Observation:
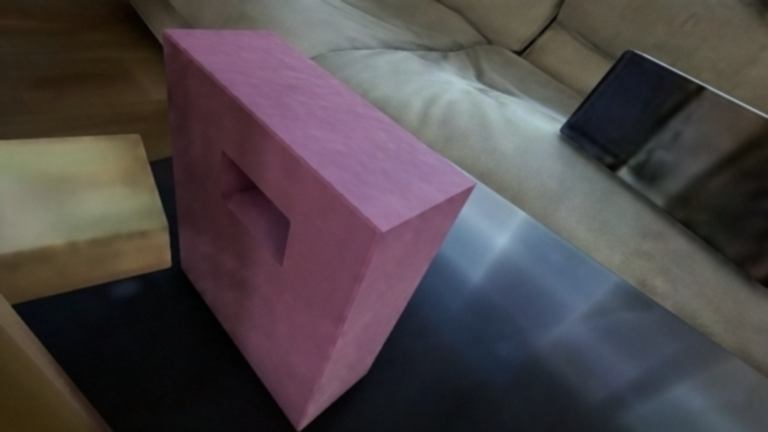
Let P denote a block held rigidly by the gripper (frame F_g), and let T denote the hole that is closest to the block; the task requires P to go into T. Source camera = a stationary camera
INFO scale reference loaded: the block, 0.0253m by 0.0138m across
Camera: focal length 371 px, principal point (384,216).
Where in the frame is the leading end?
(155,199)
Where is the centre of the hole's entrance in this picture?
(251,207)
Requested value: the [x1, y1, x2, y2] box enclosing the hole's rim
[220, 148, 290, 268]
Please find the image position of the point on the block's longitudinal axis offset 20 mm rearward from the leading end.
(21,217)
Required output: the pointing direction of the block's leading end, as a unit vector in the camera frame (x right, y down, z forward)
[0.79, -0.18, 0.58]
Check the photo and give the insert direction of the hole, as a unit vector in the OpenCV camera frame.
[0.67, -0.32, 0.67]
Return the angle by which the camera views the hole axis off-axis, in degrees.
65.3 degrees
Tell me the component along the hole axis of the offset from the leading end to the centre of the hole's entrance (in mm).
15 mm
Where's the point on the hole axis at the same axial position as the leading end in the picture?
(180,231)
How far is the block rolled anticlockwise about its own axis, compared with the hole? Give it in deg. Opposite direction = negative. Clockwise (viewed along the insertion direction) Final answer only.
-6.3
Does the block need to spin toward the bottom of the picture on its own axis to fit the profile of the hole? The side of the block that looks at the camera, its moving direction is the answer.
No
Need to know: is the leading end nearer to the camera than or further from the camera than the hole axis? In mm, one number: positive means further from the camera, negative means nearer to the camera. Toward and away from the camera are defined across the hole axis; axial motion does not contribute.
7
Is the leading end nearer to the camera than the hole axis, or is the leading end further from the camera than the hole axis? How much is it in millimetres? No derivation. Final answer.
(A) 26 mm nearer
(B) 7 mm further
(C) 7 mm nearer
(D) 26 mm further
B
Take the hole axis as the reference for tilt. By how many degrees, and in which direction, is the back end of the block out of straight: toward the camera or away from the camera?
8.5°, away from the camera
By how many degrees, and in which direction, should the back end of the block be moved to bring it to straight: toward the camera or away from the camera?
8.5°, toward the camera
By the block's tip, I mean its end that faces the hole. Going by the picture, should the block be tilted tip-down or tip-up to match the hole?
tip-up
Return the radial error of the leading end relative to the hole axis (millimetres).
11 mm
